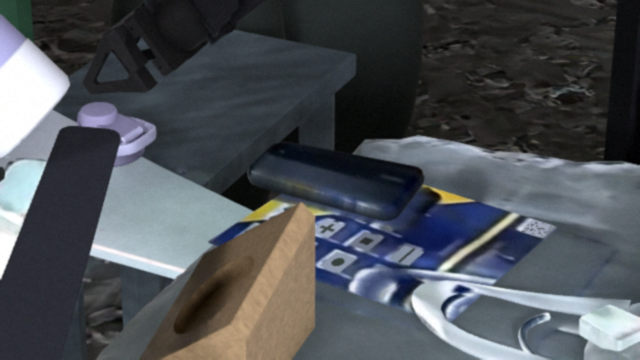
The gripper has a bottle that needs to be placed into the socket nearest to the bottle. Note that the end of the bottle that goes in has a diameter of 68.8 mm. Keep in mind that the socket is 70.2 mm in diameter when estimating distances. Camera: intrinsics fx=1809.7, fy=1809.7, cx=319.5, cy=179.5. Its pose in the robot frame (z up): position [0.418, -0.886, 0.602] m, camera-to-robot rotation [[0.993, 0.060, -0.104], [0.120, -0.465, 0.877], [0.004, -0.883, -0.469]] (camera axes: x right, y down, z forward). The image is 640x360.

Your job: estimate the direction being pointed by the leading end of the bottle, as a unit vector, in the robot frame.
[0.72, -0.06, -0.69]

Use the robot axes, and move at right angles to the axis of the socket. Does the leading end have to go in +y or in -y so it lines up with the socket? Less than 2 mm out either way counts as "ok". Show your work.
Move right ≈ 4.9 mm, along [0.66, 0.49, 0.57]
Move away from the camera ≈ 17.8 mm, along [-0.37, 0.87, -0.32]
y: 4.9 × 0.49 + 17.8 × 0.87 = 17.9 mm
Answer: +y

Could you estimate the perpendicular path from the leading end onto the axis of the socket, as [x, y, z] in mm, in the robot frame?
[-3.3, 17.9, -2.9]

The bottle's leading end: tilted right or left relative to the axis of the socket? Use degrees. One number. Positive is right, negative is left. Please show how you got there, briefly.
Leading end at (35, 122)
20 mm back along its center line: (12, 100)
If it were straight, that would be at (13, 99)
The difference has a component of 1.6 px left
At about 1.63 px/mm, that's 1.6 / 1.63 = 1.0 mm
Its tail end leans asin(1.0 / 20) = 3° that way, so its leading end points right
Answer: 3

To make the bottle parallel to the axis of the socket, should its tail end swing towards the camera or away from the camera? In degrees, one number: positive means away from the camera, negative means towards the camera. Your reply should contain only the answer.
-5

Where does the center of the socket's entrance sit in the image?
(213, 294)

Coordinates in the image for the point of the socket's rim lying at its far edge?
(202, 283)

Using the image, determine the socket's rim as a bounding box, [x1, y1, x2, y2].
[173, 255, 253, 333]

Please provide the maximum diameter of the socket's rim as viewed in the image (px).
108

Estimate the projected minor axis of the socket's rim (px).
31

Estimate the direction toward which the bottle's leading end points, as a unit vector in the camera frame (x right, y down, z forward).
[0.70, 0.68, 0.20]

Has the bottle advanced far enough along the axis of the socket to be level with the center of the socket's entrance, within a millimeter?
no

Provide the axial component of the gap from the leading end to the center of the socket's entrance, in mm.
164.9

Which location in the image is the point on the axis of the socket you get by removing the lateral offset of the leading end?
(38, 113)

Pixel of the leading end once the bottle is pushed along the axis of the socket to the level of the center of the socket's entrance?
(213, 305)
